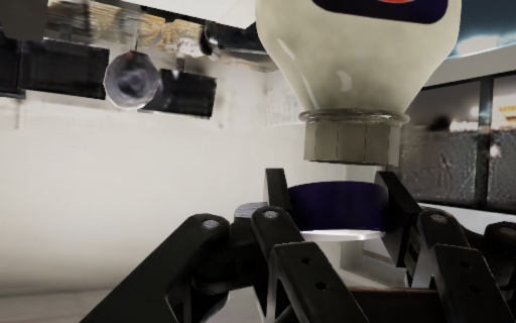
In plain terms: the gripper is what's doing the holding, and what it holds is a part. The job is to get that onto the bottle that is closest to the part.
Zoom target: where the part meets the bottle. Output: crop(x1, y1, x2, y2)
crop(200, 70, 420, 290)
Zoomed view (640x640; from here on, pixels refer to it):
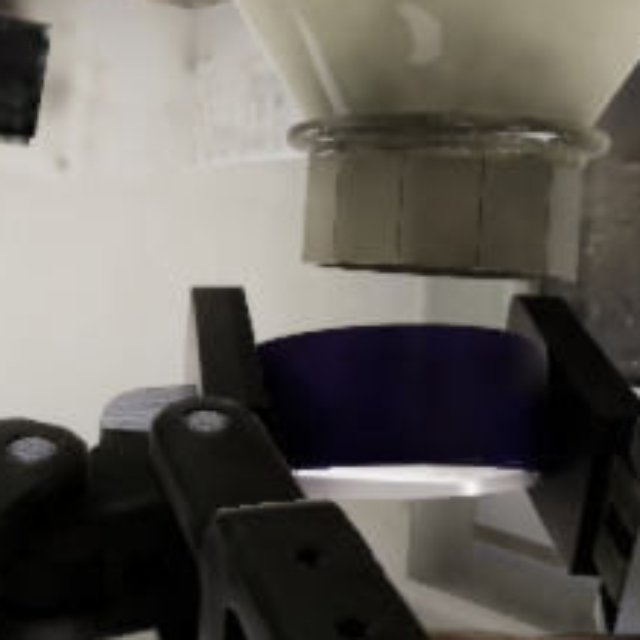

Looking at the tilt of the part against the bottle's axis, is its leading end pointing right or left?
Left

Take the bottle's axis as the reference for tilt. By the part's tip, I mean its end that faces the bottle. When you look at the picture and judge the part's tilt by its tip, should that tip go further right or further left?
The tip should go further right.

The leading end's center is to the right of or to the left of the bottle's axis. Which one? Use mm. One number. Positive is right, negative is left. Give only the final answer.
-5.7

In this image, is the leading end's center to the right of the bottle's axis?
No

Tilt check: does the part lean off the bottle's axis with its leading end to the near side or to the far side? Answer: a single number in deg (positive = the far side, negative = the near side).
+14.3

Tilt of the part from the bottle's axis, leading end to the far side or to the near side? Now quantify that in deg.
14.3° to the far side
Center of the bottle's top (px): (436, 272)
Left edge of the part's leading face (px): (234, 359)
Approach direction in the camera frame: [0.07, -1.00, 0.03]
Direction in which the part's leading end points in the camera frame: [0.02, -0.96, 0.29]
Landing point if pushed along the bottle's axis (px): (392, 270)
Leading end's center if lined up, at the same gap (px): (430, 360)
